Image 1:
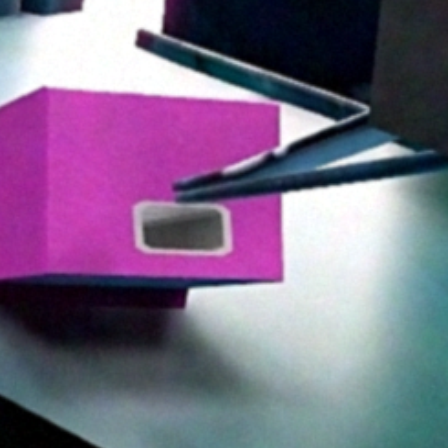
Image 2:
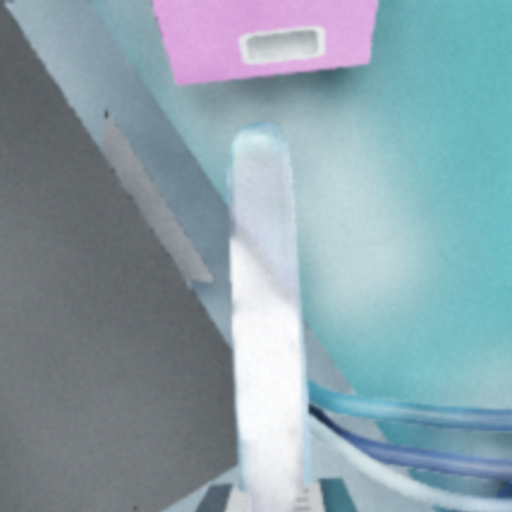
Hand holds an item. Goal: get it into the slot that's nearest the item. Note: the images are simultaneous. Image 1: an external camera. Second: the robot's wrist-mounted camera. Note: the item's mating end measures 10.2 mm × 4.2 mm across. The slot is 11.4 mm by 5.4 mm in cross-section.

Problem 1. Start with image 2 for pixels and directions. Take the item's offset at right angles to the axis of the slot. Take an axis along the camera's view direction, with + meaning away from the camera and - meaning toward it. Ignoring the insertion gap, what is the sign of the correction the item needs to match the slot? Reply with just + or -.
+
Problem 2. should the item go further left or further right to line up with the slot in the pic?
further right
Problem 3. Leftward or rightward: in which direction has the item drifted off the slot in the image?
Leftward
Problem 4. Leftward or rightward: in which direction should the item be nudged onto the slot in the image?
Rightward
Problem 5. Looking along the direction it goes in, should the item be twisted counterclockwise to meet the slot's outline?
No.
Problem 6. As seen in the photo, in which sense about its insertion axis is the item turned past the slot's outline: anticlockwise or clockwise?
anticlockwise
